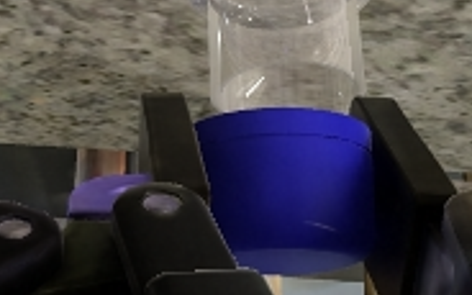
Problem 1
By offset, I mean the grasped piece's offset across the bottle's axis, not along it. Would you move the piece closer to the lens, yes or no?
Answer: No
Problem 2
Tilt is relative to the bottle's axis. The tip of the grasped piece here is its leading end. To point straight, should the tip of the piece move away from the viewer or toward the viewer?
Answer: away
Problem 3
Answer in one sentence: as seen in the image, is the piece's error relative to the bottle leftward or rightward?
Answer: Its error is leftward.
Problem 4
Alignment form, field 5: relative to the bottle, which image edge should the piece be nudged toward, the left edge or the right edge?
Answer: Right edge
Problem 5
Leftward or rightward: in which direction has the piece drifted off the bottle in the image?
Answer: Leftward
